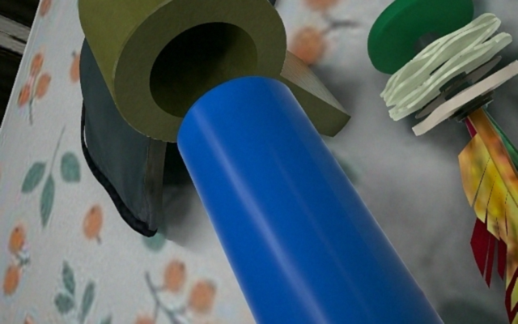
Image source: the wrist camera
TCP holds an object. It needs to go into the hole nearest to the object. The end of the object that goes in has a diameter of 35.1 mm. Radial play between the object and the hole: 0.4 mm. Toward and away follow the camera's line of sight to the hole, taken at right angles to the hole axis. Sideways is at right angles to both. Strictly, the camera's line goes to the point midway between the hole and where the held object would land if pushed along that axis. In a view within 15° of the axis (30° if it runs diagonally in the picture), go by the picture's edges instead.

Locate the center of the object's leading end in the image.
(233, 118)
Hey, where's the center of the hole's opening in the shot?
(205, 73)
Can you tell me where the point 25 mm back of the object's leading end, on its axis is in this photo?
(271, 187)
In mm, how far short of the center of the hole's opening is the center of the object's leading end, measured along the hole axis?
24 mm
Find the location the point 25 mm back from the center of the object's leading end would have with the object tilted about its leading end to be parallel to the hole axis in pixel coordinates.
(273, 181)
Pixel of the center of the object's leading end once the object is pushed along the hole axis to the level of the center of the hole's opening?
(201, 68)
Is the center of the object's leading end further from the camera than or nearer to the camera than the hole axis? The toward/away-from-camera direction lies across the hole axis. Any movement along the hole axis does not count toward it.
nearer
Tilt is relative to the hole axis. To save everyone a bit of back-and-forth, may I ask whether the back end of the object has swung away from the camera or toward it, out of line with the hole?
Away
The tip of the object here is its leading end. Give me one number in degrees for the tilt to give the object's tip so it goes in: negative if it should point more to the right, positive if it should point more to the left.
+3°
